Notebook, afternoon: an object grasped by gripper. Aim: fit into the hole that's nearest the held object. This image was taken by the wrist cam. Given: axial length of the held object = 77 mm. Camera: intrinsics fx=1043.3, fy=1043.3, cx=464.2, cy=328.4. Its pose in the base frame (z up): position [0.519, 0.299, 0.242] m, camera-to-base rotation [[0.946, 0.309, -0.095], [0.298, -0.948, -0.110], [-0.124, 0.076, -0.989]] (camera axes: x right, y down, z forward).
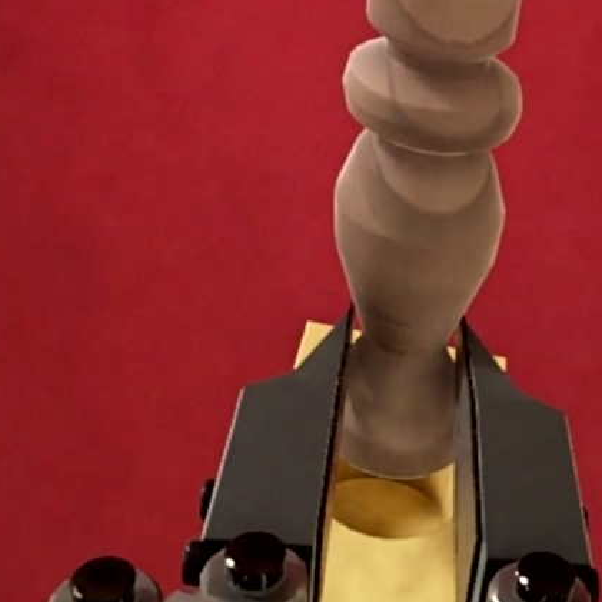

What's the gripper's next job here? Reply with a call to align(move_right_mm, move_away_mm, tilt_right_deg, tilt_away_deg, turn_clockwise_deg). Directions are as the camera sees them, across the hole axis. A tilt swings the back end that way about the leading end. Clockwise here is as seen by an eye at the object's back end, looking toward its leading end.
align(0.5, 3.4, 0, -1, 0)
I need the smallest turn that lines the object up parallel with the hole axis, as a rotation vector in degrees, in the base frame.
[1, 0, -1]
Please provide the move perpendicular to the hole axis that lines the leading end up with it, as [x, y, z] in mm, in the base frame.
[-0.2, 1.9, -2.8]
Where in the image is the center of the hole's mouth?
(386, 481)
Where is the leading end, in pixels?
(392, 435)
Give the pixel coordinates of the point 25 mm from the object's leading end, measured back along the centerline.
(414, 315)
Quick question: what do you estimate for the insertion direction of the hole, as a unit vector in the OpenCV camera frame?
[-0.18, 0.74, 0.65]
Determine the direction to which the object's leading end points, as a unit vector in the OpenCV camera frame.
[-0.17, 0.76, 0.63]
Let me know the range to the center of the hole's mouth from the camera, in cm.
18.2 cm
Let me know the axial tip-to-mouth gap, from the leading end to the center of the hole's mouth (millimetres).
15
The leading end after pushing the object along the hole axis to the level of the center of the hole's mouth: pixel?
(380, 496)
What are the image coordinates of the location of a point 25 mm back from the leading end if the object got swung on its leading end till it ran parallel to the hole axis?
(415, 318)
